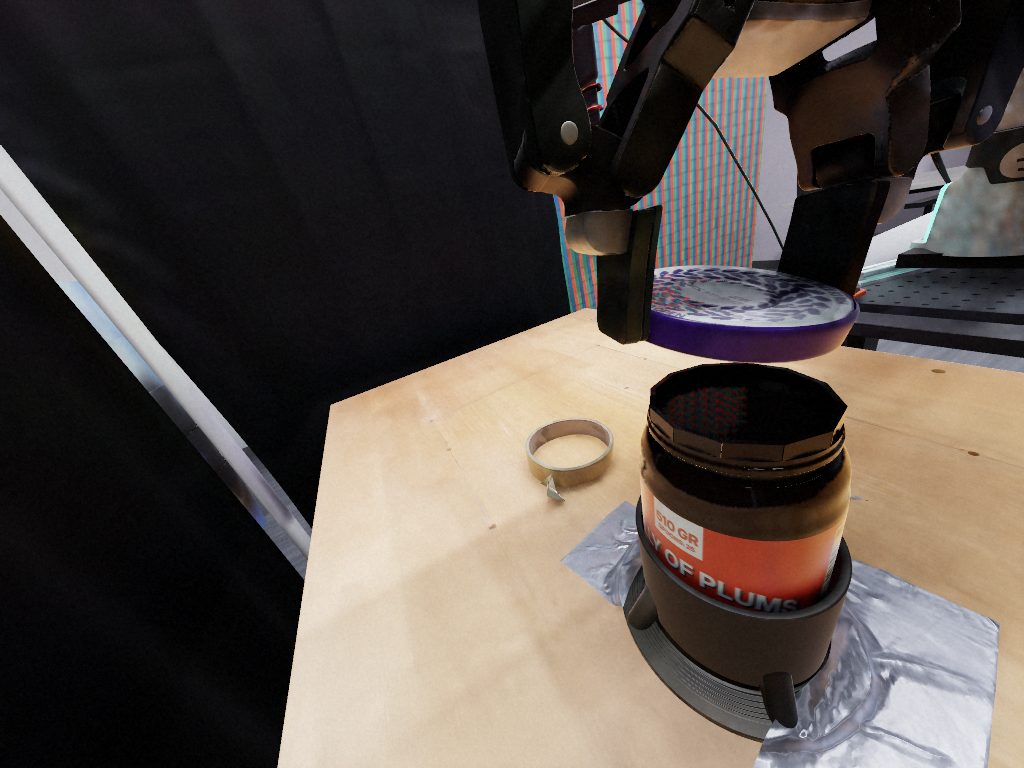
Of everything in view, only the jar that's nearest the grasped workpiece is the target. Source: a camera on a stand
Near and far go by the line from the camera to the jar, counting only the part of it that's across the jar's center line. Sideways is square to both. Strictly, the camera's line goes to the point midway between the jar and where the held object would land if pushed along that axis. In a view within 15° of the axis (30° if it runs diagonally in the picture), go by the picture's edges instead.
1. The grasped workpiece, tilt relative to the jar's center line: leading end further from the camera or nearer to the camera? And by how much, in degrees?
1 degree further
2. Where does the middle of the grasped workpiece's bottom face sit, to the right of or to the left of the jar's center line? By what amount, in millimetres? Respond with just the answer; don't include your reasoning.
7.2 mm left
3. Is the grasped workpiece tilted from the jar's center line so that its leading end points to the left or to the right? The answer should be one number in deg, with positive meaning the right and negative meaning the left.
-12
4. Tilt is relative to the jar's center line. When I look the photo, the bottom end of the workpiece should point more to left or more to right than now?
right
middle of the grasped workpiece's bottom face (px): [713, 318]
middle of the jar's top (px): [734, 395]
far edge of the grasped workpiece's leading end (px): [717, 291]
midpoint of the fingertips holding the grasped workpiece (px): [714, 338]
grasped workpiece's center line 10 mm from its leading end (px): [722, 289]
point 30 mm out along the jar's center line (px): [739, 319]
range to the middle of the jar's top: 14.6 cm
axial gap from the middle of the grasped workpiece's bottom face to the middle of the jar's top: 31.3 mm
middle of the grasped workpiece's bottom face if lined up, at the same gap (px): [739, 315]
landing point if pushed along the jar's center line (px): [711, 396]
